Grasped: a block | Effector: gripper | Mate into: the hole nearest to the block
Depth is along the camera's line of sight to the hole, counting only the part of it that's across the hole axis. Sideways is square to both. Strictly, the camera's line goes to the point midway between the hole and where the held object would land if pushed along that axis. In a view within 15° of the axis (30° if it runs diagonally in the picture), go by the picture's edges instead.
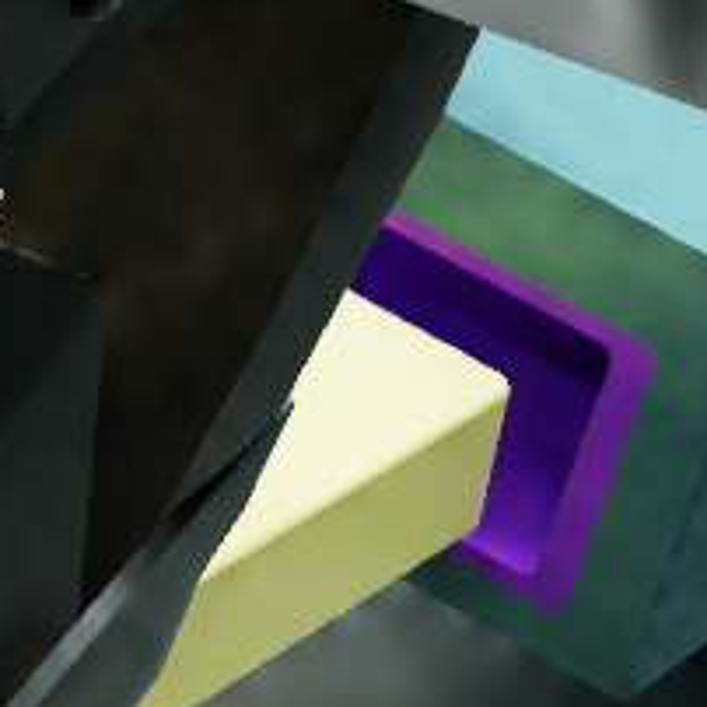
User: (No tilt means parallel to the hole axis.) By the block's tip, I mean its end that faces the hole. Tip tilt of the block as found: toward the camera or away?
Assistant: As found, the tip is tilted 8° toward the camera.

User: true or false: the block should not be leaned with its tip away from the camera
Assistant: false

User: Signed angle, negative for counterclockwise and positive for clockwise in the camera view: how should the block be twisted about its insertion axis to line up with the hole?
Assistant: 3°

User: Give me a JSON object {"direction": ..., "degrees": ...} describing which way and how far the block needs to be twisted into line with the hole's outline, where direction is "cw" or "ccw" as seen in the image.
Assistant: {"direction": "cw", "degrees": 3}

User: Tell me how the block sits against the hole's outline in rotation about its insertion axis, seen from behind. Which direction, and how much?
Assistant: Counterclockwise, 3 degrees
